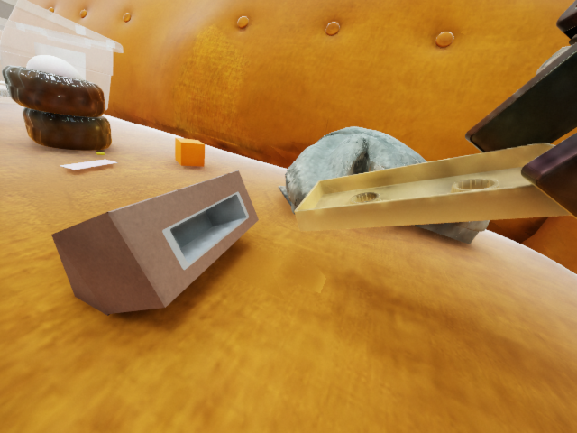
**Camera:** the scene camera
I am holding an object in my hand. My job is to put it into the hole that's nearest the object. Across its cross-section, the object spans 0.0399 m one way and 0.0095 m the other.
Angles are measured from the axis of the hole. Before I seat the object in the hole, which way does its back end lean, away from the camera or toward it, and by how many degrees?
Toward the camera, by 7 degrees.
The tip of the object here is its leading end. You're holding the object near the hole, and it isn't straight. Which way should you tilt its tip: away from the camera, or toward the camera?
toward
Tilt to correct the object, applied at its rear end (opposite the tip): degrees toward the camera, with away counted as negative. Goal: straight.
-7°
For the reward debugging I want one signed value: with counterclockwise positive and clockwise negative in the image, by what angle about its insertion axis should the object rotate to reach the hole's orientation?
-5°
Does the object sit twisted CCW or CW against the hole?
It sits twisted 5° CCW.
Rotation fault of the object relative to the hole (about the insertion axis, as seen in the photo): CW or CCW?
CCW
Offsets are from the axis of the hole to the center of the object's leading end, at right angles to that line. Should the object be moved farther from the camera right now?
No
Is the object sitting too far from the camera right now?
Yes
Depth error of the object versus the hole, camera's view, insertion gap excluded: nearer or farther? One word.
farther
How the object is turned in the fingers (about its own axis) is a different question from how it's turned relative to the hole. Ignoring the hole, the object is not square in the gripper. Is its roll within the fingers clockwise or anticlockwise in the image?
Clockwise
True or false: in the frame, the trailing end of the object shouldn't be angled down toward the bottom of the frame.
True
